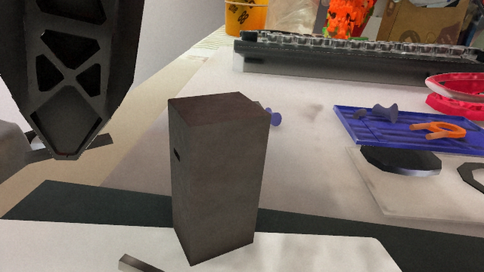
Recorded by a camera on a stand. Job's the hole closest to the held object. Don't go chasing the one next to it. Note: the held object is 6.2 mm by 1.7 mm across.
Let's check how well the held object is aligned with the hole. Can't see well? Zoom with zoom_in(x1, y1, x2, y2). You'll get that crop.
zoom_in(20, 40, 230, 250)
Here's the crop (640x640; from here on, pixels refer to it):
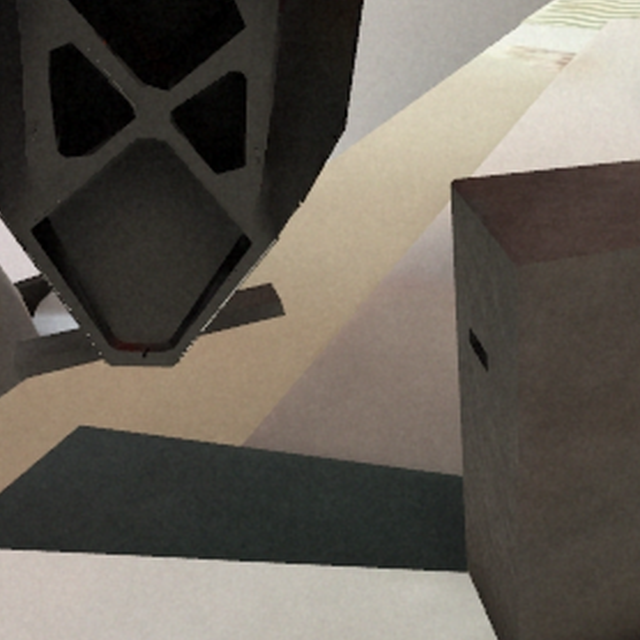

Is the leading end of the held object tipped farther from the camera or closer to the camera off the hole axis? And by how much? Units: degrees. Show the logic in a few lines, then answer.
If it were straight, the held object would be seen about 87° from end-on
It's seen about 88° from end-on
Its rear end leans 88 - 87 = 1° farther from the camera, so its leading end points closer to the camera
So: 1° closer

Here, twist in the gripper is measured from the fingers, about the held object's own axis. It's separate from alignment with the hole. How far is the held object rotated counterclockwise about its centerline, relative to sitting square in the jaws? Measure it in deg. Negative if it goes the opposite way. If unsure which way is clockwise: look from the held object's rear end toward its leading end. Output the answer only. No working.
+6

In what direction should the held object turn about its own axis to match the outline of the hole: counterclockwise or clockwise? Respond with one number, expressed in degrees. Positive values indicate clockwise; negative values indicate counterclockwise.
+7

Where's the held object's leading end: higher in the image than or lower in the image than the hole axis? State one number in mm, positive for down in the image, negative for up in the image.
-9.5

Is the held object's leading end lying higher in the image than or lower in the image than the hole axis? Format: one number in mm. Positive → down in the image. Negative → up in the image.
-9.5

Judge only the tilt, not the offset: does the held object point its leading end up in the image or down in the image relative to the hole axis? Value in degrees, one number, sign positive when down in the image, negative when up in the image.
-5

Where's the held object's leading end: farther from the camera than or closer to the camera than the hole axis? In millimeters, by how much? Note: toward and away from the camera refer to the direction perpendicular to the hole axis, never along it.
2.5 mm closer

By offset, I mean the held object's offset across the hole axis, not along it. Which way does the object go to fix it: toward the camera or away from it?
Away from the camera, 2.5 mm.

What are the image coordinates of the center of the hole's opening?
[477, 348]

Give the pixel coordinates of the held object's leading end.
[279, 298]

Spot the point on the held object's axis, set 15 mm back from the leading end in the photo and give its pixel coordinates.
[118, 337]

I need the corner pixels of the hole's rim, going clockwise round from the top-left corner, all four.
[468, 324], [486, 353], [487, 372], [469, 342]

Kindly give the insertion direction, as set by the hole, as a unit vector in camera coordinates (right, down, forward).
[0.87, -0.16, 0.46]

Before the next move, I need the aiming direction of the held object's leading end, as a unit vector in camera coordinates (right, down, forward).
[0.87, -0.26, 0.43]

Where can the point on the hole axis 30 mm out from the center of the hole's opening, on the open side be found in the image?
[196, 403]

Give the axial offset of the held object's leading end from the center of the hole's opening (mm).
20.5

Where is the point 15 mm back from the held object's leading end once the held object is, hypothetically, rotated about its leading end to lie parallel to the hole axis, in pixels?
[114, 323]

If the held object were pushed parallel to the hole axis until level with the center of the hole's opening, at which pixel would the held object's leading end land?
[468, 268]
